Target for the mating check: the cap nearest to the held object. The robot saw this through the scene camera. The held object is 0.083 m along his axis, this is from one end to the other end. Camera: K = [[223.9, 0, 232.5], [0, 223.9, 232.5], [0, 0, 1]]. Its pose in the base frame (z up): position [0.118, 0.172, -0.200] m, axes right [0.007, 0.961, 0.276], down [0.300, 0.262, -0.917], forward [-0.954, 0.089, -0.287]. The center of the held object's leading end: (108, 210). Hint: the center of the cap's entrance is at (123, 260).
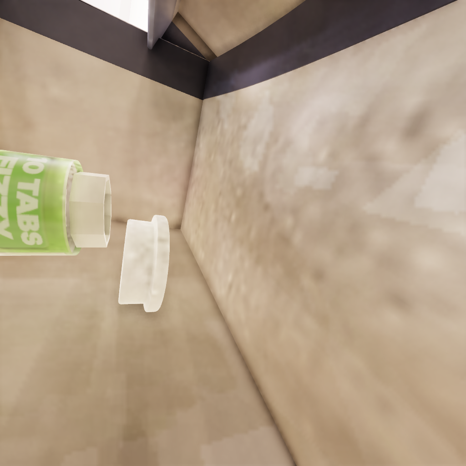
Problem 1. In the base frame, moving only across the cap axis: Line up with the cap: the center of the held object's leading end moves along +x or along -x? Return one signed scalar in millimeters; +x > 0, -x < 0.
3.9
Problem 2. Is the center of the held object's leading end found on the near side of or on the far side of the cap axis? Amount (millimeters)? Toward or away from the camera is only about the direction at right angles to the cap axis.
Can't tell exactly from this view: somewhere between 11.0 mm to the near side and 4.0 mm to the far side. A closer look or another angle would help.
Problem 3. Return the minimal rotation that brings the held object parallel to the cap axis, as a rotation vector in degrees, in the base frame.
[-4, -2, 0]
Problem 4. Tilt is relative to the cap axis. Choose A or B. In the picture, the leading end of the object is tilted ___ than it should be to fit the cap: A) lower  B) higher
B
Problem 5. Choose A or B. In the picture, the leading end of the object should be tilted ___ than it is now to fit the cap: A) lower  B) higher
A
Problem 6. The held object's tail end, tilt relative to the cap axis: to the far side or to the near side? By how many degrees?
Far side, 2°
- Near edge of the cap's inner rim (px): (123, 265)
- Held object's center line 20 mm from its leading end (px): (29, 206)
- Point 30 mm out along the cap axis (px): (7, 256)
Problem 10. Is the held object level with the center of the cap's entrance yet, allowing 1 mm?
No
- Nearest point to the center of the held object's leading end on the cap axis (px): (103, 259)
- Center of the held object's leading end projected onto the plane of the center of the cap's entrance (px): (128, 213)
